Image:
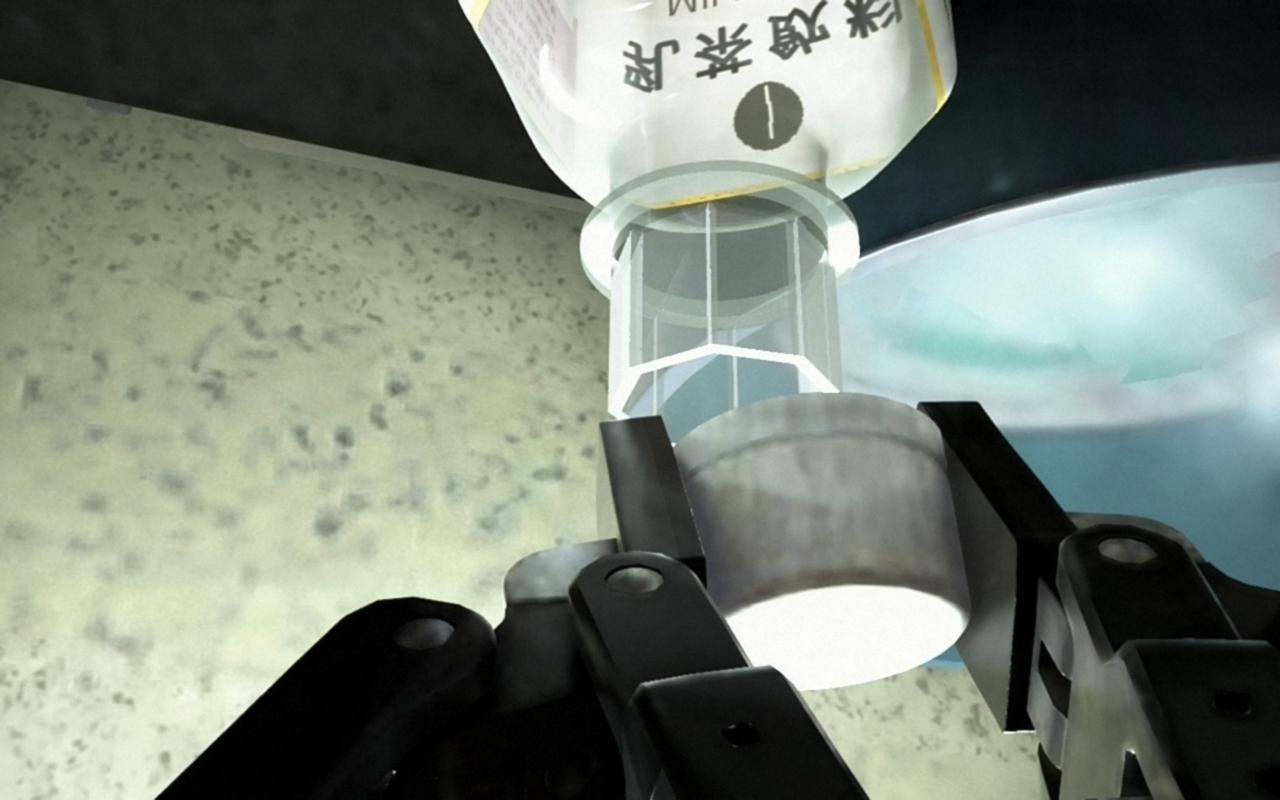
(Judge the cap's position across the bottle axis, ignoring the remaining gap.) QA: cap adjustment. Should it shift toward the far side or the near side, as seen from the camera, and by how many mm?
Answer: Near side, 3.1 mm

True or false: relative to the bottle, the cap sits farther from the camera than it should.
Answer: True

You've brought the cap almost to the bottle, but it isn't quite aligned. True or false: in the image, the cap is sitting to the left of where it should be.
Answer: False

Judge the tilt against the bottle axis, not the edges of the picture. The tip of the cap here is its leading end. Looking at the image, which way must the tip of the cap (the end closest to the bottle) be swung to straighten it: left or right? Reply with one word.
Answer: right

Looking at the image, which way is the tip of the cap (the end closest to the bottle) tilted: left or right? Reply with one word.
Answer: left
